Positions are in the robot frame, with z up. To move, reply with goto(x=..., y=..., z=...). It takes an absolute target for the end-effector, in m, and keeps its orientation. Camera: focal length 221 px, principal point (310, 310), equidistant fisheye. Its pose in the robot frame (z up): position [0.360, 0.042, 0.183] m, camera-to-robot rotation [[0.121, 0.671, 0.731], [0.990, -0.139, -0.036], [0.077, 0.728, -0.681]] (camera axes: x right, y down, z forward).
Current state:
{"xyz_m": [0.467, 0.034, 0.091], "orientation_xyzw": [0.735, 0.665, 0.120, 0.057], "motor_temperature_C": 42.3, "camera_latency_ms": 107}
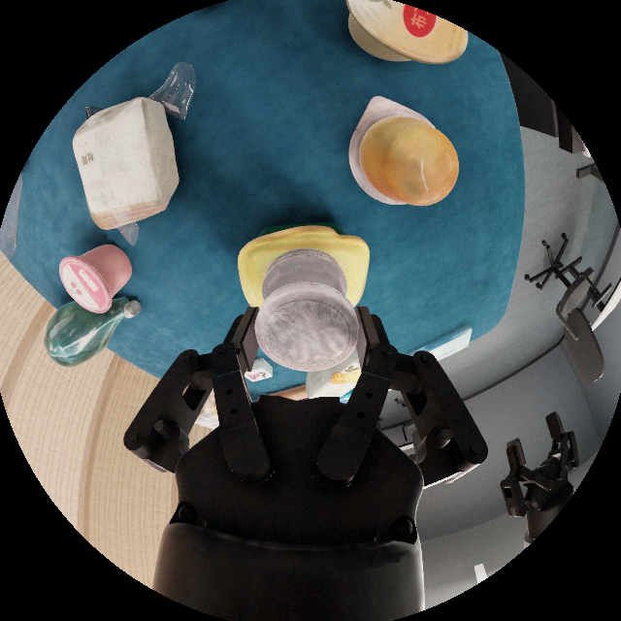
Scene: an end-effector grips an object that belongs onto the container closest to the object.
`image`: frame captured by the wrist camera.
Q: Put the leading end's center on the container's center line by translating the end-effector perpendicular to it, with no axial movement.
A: goto(x=0.468, y=0.034, z=0.091)

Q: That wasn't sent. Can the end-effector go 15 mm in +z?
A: goto(x=0.467, y=0.034, z=0.106)
